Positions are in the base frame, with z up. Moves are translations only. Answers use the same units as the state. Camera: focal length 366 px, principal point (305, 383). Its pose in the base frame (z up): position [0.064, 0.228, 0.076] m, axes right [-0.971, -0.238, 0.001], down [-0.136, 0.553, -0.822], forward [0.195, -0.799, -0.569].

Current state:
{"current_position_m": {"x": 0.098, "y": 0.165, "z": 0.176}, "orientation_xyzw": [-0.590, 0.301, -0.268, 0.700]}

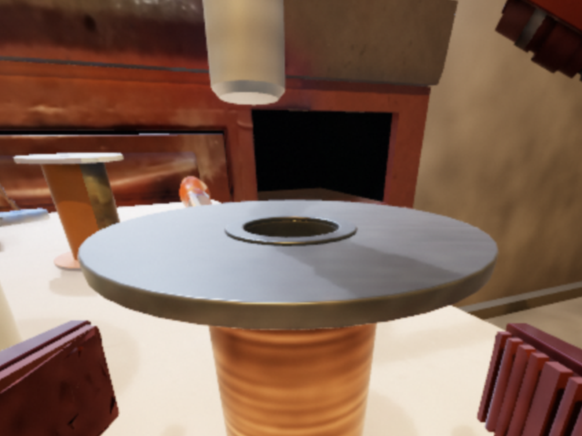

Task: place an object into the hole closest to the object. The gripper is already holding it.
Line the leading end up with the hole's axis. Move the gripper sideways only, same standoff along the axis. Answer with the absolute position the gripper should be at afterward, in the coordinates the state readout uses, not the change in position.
{"x": 0.091, "y": 0.171, "z": 0.176}
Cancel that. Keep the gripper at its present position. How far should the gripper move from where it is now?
{"x": 0.000, "y": 0.000, "z": 0.000}
